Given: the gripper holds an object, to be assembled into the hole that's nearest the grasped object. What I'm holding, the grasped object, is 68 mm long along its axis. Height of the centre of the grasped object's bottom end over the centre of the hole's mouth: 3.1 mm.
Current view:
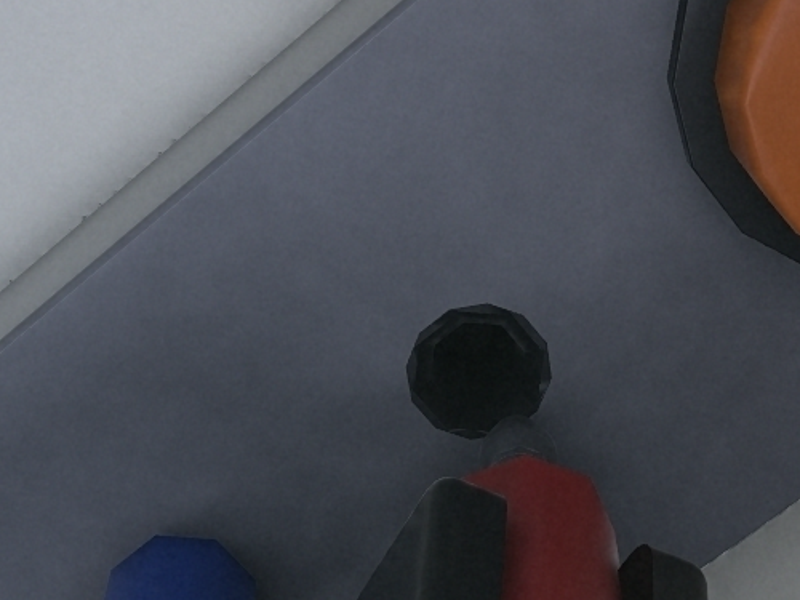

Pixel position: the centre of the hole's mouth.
(478, 372)
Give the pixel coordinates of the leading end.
(516, 434)
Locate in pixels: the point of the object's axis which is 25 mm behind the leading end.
(527, 571)
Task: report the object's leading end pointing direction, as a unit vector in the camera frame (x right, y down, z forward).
[0.04, -0.52, 0.86]
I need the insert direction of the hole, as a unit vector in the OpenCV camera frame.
[-0.01, -0.40, 0.92]
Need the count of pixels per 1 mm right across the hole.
9.5
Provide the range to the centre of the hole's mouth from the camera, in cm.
18.6 cm
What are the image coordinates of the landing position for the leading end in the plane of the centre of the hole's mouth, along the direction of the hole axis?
(513, 422)
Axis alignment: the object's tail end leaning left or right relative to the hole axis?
Left
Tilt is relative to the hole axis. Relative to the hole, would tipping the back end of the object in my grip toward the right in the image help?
Yes
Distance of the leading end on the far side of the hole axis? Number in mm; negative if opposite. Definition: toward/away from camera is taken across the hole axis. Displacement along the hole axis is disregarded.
6.6
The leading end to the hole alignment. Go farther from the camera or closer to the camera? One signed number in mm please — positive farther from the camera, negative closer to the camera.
-6.6
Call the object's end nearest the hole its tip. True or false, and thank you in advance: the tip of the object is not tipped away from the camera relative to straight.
True
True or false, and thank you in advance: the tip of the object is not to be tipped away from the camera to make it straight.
False
